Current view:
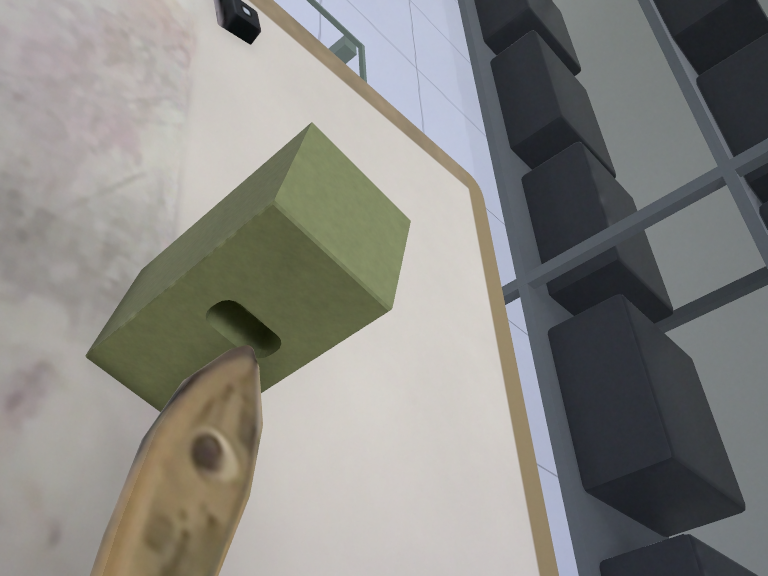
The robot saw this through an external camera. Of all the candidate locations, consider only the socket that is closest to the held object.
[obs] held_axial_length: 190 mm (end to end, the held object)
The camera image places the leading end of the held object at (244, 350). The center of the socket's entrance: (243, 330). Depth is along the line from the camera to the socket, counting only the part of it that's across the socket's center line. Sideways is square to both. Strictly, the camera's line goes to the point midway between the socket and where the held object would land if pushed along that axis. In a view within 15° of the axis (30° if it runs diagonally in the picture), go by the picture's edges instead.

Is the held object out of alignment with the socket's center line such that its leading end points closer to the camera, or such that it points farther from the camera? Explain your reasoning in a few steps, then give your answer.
Leading end at (244, 350)
50 mm back along its center line: (172, 540)
If it were straight, that would be at (163, 546)
The difference has a component of 8.7 px closer to the camera
At about 3.21 px/mm, that's 8.7 / 3.21 = 2.7 mm
Its tail end leans asin(2.7 / 50) = 3° that way, so its leading end points farther from the camera
So: Farther
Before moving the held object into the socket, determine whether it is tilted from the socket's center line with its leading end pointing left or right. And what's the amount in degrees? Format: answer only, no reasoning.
Left, 1°
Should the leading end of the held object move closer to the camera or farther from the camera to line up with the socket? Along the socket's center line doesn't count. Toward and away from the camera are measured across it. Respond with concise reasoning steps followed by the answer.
Leading end at (244, 350), socket at (243, 330)
Gap along the axis ≈ 11.0 mm
Pushed straight in, it lands at (258, 318)
Its miss has a component of 16.1 px closer to the camera
Scale that way ≈ 3.11 px/mm
Offset = 16.1 / 3.11 = 5.2 mm
So: Farther
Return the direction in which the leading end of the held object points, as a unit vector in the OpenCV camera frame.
[0.10, -0.58, 0.81]
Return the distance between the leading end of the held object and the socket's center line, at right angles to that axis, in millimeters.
5.6 mm
